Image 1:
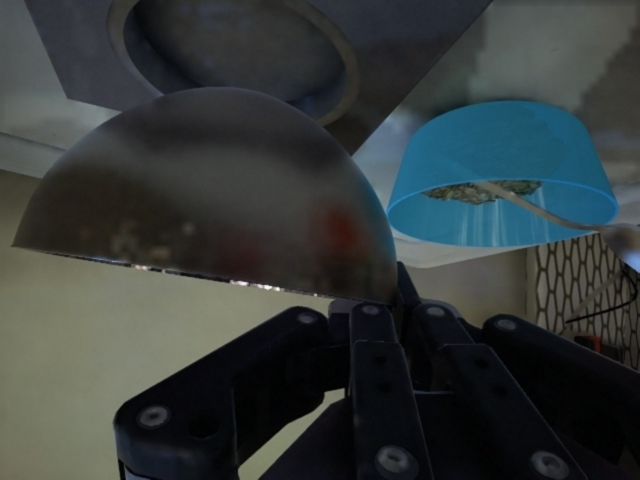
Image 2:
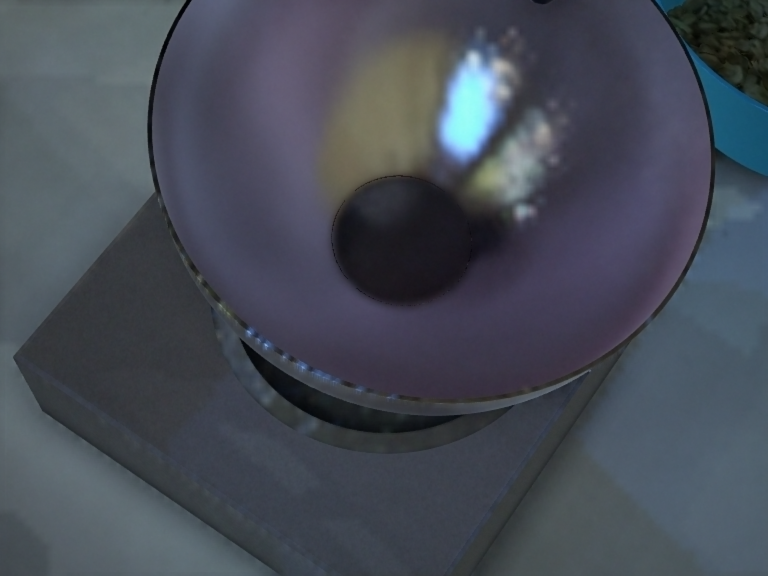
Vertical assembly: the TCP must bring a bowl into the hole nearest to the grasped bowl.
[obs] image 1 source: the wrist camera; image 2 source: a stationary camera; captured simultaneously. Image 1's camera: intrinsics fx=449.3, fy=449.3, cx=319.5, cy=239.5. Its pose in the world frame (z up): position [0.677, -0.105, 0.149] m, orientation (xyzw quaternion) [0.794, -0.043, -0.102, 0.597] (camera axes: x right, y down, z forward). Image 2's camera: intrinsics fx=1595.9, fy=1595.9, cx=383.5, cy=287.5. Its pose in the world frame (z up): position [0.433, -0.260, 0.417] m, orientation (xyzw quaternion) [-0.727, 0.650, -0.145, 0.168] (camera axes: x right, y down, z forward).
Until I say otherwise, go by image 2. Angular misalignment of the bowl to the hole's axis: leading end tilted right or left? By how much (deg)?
6° left
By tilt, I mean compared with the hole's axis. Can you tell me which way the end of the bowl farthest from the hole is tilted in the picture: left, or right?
Right
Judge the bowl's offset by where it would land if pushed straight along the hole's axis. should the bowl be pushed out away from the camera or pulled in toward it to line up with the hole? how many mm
pulled in toward the camera, 6 mm
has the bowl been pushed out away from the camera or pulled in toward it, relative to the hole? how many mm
pushed out away from the camera, 6 mm
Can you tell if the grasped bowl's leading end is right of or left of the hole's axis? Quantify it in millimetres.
4 mm right
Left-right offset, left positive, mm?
-4 mm
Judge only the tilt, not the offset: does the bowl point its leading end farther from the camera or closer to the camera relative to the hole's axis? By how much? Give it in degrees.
5° farther
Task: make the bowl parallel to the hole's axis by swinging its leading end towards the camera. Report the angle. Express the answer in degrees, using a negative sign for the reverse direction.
5
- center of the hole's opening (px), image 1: (238, 72)
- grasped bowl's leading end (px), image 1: (252, 110)
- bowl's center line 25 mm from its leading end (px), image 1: (239, 176)
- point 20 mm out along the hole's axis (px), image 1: (230, 120)
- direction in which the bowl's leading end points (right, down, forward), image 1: [0.16, -0.98, 0.14]
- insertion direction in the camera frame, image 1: [0.11, -0.96, 0.27]
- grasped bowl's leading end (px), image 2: (402, 240)
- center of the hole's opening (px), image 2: (387, 285)
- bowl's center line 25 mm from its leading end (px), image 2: (414, 200)
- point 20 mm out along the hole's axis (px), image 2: (387, 250)
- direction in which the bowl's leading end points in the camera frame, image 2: [-0.10, 0.35, 0.93]
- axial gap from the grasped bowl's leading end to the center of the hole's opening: 14 mm
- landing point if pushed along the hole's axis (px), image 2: (402, 265)
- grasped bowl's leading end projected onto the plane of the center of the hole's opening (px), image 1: (257, 77)
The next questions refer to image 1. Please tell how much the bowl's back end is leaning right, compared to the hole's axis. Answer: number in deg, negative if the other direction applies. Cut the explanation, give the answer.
-1
